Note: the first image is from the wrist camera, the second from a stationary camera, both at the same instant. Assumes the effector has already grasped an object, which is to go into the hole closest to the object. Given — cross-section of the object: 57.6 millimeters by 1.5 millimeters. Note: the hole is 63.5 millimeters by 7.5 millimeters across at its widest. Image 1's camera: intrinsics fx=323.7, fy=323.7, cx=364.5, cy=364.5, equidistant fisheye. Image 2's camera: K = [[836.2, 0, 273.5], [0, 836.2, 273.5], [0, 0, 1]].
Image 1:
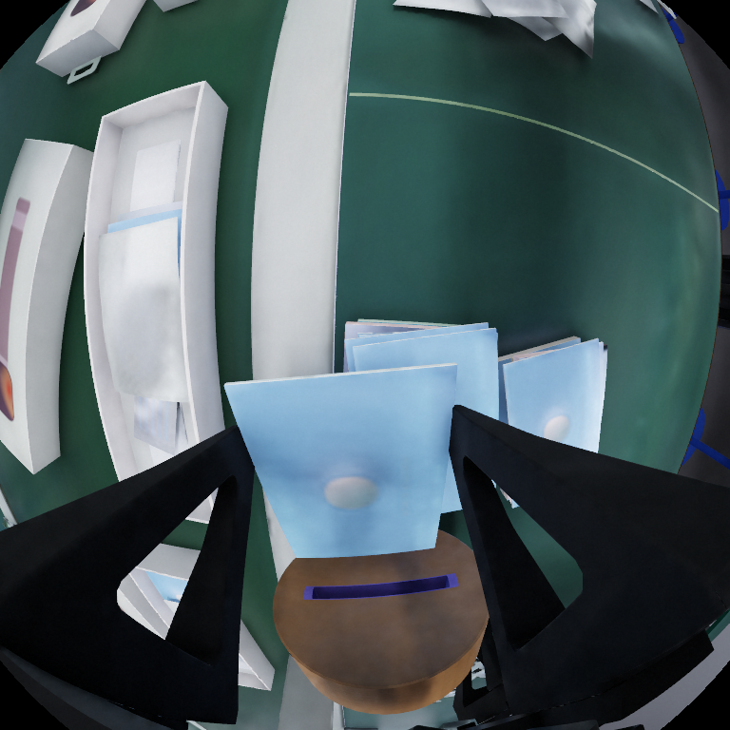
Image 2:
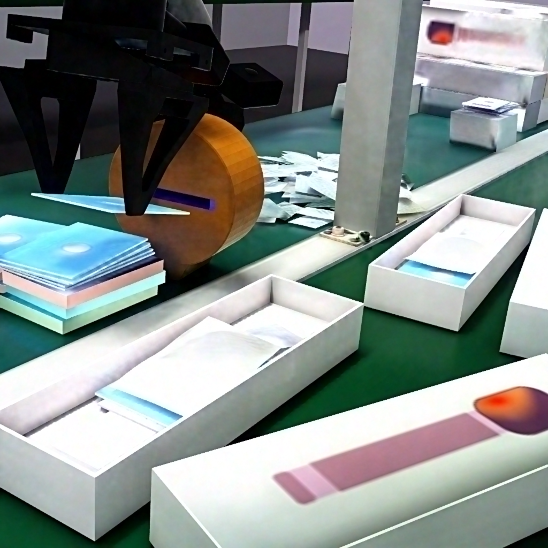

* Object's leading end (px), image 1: (365, 554)
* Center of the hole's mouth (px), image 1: (380, 590)
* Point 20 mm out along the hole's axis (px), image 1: (376, 564)
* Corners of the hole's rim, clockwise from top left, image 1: (313, 586), (447, 575), (450, 587), (311, 598)
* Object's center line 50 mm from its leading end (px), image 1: (352, 477)
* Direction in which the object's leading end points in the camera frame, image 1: [0.08, 0.87, 0.48]
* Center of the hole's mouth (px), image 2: (169, 195)
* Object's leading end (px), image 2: (153, 205)
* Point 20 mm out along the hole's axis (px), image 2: (153, 202)
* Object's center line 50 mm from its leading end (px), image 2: (108, 204)
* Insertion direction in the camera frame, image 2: [0.42, -0.30, 0.86]
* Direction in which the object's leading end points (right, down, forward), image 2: [0.42, -0.05, 0.91]
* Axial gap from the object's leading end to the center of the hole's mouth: 27 mm
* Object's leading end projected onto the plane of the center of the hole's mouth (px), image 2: (174, 196)
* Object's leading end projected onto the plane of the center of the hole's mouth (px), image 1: (372, 590)
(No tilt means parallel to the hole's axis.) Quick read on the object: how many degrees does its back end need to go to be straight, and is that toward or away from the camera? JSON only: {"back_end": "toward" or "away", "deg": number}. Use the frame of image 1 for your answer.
{"back_end": "away", "deg": 14.7}
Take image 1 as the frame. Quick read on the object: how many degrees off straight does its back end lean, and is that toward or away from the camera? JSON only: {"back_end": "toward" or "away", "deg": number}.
{"back_end": "toward", "deg": 14.7}
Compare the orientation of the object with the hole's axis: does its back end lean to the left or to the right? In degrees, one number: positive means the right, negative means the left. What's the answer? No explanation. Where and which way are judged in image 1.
0.6
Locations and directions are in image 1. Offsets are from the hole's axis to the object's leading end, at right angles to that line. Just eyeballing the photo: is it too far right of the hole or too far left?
It's too far left.
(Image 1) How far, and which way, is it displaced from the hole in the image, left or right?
4 mm left
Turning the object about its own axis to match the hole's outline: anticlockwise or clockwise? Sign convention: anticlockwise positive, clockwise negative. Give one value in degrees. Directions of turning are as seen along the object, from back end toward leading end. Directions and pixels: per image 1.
-1.2
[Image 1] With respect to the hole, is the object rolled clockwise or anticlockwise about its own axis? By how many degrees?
Anticlockwise, 1.2°
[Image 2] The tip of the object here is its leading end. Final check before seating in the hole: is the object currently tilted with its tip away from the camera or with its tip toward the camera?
It is tilted with its tip 5.6° away from the camera.
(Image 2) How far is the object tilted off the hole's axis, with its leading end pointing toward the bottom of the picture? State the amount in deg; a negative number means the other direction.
13.6
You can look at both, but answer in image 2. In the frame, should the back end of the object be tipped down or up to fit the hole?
down
